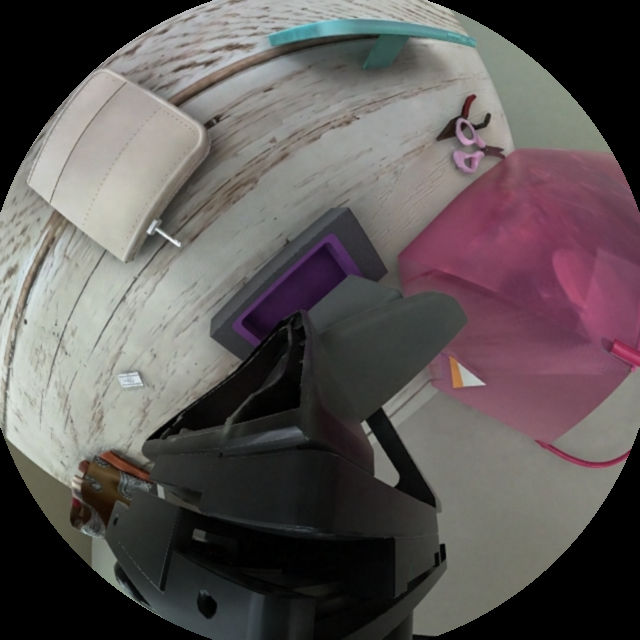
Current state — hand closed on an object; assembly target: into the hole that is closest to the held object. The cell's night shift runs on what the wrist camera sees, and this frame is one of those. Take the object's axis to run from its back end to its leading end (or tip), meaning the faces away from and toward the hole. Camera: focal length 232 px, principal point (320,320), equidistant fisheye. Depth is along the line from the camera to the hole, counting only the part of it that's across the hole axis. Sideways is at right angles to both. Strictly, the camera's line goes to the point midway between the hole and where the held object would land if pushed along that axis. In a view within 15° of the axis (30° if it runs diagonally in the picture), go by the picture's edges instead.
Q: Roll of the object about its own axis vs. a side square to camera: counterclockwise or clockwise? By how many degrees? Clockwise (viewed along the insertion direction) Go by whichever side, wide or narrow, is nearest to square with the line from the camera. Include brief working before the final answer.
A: Across its leading end, its midline runs from (286,361) to (364,292)
Square to the camera, that would run from (288,362) to (363,290)
So it's rolled about 3° clockwise
Answer: Clockwise, 3°
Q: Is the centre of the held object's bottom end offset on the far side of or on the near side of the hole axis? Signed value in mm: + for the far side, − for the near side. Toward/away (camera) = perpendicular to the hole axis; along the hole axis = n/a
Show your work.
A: Leading end at (325,326), hole at (302,301)
Gap along the axis ≈ 6.7 mm
Pushed straight in, it lands at (322,322)
Its miss has a component of 28.4 px to the far side
Scale that way ≈ 1.31 px/mm
Offset = 28.4 / 1.31 = 21.7 mm
Answer: 21.7
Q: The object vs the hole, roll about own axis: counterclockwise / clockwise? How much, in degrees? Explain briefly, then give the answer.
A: Across its leading end, its midline runs from (286,361) to (364,292)
Matched to the hole, that would run from (287,362) to (363,291)
So it's rolled about 2° clockwise
Answer: Clockwise, 2°
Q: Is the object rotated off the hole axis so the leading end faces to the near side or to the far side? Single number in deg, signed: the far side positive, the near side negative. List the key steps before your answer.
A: Leading end at (325,326)
50 mm back along its center line: (361,363)
If it were straight, that would be at (366,370)
The difference has a component of 8.6 px to the near side
At about 1.34 px/mm, that's 8.6 / 1.34 = 6.4 mm
Its back end leans asin(6.4 / 50) = 7° that way, so its leading end points to the far side
Answer: 7
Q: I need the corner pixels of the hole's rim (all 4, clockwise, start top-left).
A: (239,323), (328,240), (359,283), (280,357)
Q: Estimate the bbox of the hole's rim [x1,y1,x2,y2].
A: [239, 240, 359, 357]
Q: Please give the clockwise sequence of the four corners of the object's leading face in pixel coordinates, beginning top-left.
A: (269,345), (350,272), (376,309), (303,375)
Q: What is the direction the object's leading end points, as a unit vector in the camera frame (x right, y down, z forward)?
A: [-0.31, -0.32, 0.90]
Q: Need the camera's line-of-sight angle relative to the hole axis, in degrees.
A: 27°
